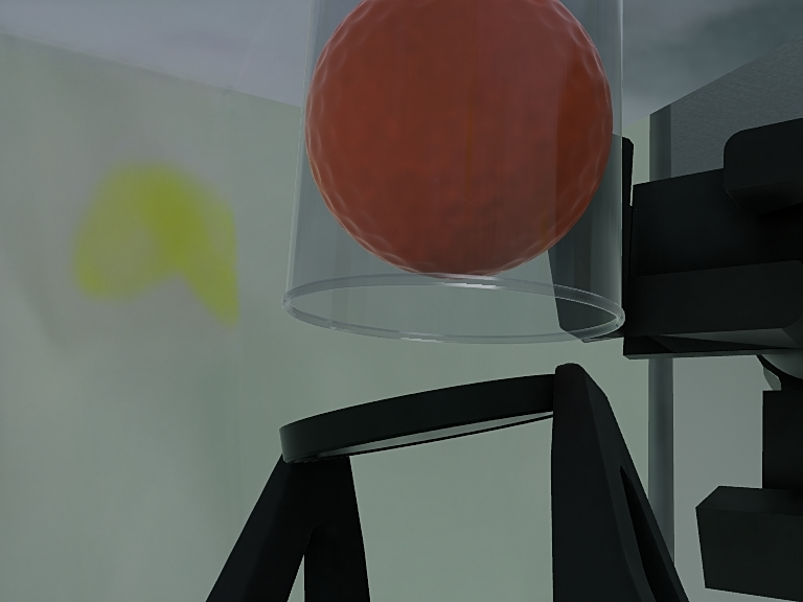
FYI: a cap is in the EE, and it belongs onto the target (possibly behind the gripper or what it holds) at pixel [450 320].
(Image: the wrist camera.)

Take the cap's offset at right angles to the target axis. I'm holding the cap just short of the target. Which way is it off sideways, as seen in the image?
Left.
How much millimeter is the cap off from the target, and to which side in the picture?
3 mm to the left
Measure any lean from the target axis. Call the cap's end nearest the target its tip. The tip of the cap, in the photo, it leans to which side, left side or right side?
left
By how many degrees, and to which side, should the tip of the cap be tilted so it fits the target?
13.4° to the right
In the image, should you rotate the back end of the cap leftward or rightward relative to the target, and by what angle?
Leftward, 13.4°
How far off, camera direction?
20 mm too far from the camera.
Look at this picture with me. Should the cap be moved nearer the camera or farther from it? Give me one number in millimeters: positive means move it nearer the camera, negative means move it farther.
+20 mm
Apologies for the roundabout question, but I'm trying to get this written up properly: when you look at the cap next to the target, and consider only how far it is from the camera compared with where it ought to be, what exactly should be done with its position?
Move it closer to the camera
